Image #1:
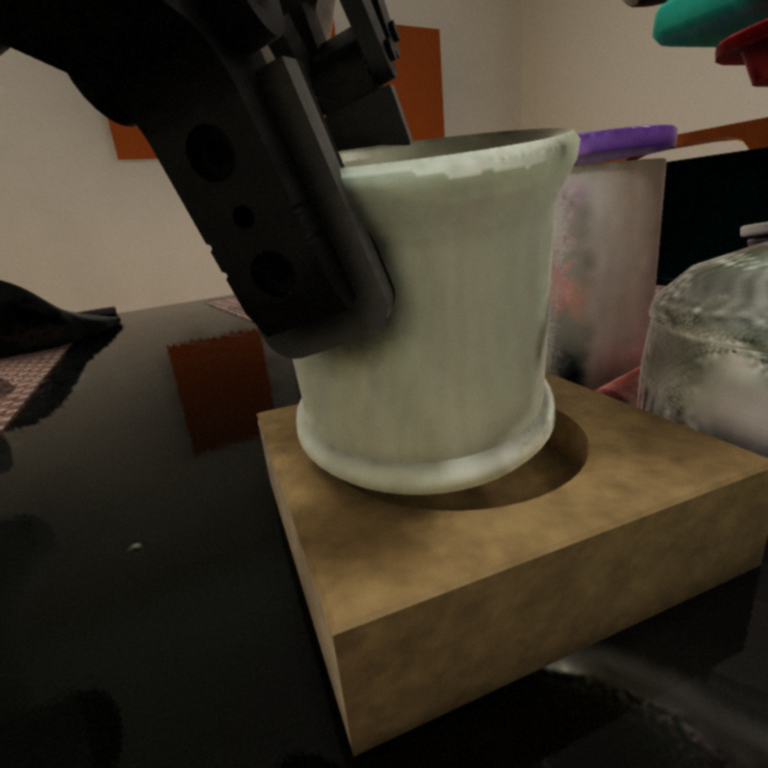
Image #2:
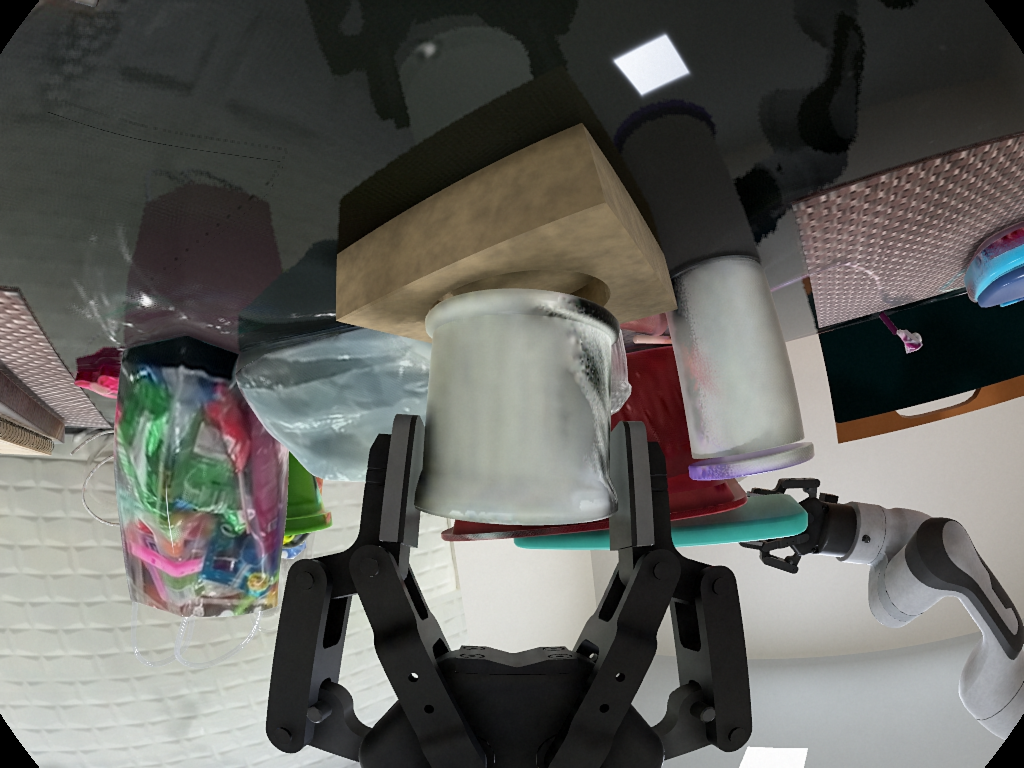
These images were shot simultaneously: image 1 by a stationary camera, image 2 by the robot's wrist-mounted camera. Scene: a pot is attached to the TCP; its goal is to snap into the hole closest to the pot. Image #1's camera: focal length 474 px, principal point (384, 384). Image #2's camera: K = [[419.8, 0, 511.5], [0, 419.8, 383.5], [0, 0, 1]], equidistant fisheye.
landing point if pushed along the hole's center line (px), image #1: (424, 436)
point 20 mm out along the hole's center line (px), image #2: (527, 364)

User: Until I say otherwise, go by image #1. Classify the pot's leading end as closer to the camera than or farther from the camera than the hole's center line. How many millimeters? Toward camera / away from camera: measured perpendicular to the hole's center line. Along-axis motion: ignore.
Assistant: farther, 0.6 mm
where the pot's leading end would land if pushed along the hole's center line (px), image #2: (519, 302)
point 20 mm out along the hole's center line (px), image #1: (448, 363)

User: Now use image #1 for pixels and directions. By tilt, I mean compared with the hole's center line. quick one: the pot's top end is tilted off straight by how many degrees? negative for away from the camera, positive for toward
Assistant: +10°
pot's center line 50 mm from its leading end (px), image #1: (405, 208)
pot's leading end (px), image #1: (422, 410)
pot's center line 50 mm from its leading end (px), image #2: (515, 473)
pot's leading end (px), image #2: (522, 323)
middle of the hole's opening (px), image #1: (452, 436)
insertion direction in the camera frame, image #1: [0.10, 0.94, 0.33]
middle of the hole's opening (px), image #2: (519, 310)
